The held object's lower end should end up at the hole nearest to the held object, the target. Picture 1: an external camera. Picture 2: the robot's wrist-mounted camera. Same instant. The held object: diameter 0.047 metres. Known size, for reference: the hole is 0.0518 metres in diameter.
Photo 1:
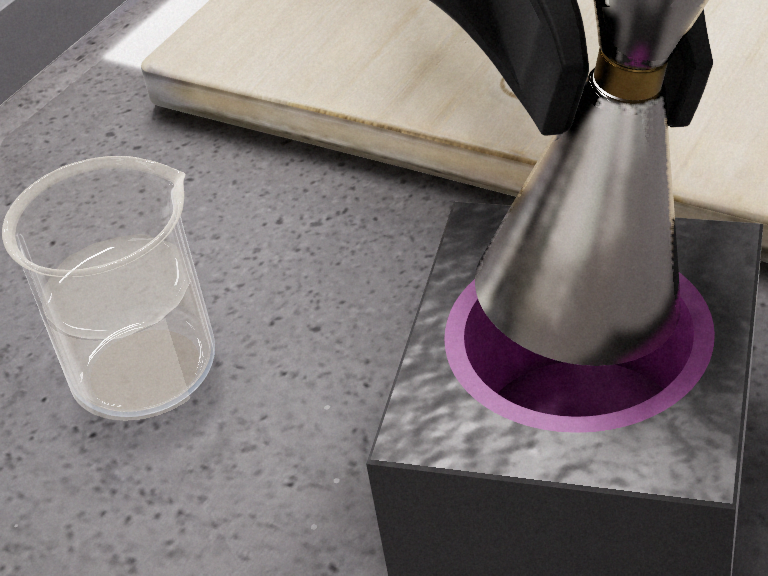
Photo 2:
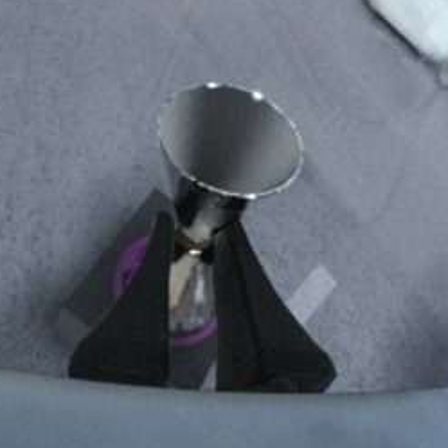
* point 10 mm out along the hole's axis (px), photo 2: (178, 281)
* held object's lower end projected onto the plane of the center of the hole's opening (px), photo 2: (167, 296)
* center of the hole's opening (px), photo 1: (577, 331)
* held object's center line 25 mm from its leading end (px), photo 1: (597, 207)
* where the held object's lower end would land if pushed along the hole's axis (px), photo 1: (578, 313)
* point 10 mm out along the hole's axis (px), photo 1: (576, 299)

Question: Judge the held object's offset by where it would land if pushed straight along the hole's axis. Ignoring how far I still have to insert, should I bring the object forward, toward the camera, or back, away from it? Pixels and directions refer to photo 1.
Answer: I should bring it forward.

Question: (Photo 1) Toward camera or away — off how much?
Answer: 5.8 mm away from the camera.
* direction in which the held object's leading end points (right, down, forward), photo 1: [-0.08, 0.72, 0.69]
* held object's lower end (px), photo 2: (172, 292)
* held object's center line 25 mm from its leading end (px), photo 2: (180, 271)
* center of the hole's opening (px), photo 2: (172, 287)

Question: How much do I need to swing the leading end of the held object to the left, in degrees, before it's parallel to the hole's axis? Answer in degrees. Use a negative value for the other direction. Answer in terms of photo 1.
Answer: -11.2

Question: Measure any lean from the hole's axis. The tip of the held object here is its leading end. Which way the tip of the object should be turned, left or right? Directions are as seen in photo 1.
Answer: It should be turned to the right.

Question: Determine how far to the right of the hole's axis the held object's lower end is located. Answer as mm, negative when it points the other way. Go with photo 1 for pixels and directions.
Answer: +0.3
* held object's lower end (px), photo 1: (577, 291)
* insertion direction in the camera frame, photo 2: [-0.38, 0.44, 0.81]

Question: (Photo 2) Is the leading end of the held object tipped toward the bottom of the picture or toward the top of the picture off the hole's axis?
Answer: down
